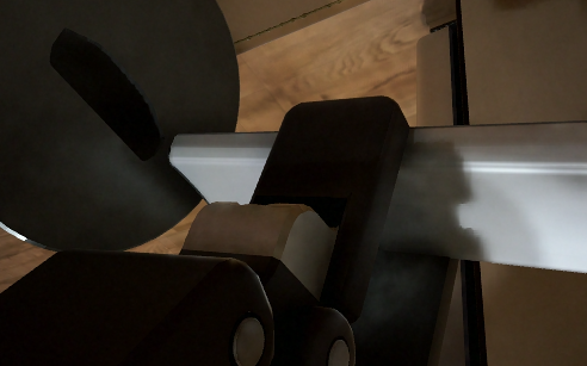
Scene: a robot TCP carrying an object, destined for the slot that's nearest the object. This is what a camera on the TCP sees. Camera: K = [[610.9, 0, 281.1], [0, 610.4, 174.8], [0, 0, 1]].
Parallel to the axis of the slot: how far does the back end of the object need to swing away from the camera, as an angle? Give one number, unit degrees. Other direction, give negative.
-9
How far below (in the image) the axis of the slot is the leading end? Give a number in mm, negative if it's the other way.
15.7
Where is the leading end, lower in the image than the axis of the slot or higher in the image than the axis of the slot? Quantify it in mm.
lower, 15.7 mm
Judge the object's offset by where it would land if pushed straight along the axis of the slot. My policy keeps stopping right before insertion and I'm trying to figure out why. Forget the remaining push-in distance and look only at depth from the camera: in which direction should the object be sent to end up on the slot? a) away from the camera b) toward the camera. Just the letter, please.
b
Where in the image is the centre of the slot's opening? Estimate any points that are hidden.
[114, 94]
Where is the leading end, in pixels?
[205, 184]
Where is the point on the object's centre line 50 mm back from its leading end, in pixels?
[404, 192]
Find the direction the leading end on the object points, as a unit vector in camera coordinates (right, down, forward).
[-0.81, -0.02, 0.58]
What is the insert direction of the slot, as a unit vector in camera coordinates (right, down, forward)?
[-0.69, -0.15, 0.71]
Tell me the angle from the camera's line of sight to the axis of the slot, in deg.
28°
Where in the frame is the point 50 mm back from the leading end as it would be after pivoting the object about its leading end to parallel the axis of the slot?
[376, 228]
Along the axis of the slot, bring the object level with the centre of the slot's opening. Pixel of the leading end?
[191, 180]
